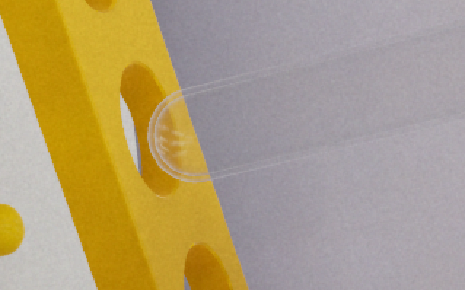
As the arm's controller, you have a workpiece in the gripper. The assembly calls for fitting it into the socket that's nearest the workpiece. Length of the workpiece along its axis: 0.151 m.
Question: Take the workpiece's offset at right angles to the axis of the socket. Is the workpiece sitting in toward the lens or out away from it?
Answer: in
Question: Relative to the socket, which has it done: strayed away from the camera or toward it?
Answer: toward
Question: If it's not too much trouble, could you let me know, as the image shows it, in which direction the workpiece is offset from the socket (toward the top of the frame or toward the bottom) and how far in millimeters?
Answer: Toward the bottom of the frame, 2.5 mm
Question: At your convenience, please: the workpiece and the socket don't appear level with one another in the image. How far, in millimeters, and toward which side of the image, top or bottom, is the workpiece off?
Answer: Toward the bottom, 2.5 mm
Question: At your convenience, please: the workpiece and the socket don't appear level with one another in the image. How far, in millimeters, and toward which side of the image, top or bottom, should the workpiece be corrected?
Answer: Toward the top, 2.5 mm
